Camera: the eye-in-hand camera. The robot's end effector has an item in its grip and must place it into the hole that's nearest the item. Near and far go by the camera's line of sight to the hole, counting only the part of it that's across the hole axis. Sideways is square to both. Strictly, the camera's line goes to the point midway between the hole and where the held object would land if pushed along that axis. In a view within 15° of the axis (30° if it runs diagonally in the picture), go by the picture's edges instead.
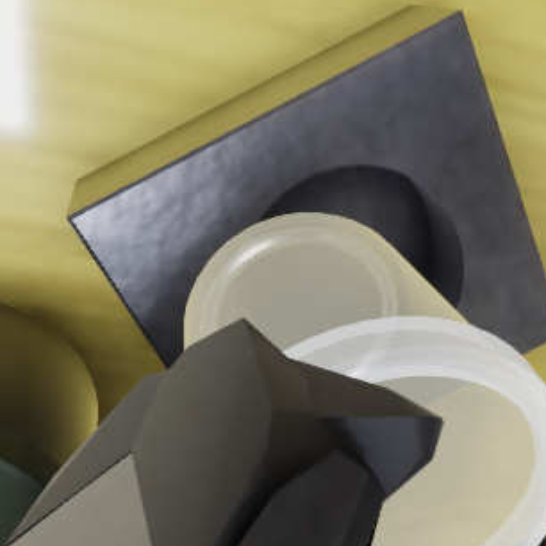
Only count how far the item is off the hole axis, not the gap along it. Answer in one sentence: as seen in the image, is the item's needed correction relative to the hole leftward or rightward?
Its needed correction is rightward.
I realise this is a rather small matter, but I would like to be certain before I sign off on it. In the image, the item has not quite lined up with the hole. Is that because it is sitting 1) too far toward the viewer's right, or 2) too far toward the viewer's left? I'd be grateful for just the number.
2
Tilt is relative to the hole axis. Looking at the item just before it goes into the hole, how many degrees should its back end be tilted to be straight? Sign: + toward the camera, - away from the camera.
+10°
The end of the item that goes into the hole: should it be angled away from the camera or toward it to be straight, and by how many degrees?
Away from the camera, 10°
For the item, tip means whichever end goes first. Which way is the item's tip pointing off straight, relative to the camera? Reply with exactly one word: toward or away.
toward
